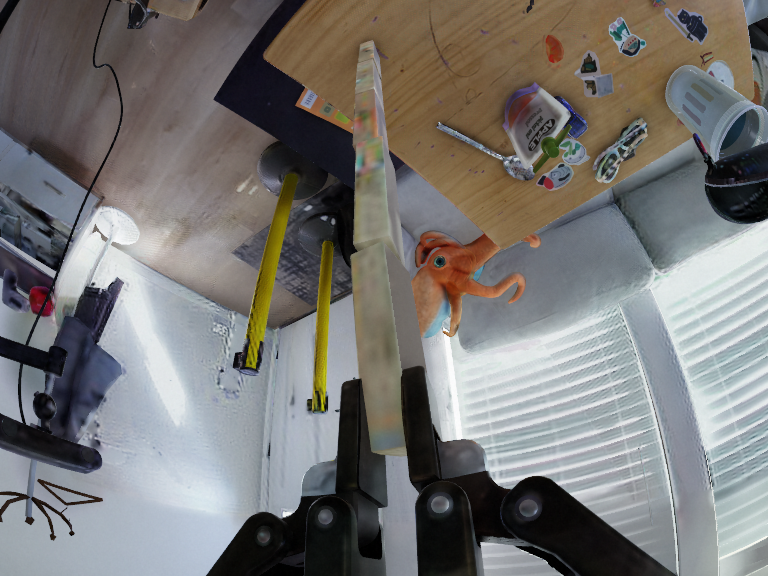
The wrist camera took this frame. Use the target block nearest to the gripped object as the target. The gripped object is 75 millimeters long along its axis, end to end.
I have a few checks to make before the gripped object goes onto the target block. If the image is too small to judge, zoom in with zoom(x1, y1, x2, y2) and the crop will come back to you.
zoom(140, 170, 530, 560)
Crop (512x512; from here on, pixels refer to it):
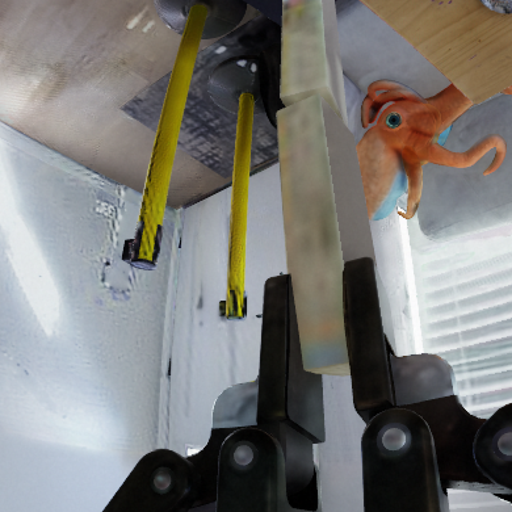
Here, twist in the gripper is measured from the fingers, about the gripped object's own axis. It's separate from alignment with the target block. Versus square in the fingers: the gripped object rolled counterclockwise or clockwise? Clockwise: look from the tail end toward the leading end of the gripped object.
Counterclockwise
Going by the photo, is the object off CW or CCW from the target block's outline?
It's off 10° CCW.
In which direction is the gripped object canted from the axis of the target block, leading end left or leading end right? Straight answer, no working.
Left
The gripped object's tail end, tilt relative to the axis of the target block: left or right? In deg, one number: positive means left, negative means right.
-3
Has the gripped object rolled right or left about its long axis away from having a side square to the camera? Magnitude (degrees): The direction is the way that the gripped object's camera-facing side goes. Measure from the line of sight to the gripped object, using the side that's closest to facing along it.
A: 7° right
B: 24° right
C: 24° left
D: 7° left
C
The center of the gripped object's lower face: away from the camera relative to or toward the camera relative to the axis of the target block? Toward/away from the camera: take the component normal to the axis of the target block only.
Away
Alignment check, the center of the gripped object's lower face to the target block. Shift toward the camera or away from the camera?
Toward
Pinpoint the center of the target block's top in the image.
(316, 116)
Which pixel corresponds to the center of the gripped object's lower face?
(316, 123)
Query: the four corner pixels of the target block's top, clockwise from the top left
(278, 97), (327, 85), (349, 134), (306, 144)
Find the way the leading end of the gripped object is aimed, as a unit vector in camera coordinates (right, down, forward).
[-0.10, -0.82, 0.57]
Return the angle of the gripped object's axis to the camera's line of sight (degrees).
51°
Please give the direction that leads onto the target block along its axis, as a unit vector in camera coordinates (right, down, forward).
[-0.04, -0.82, 0.57]
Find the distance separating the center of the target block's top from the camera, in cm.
14.0 cm
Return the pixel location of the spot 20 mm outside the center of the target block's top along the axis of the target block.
(318, 170)
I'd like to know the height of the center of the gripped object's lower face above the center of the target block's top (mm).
0.9 mm
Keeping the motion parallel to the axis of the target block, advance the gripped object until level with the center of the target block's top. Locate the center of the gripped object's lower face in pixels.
(316, 121)
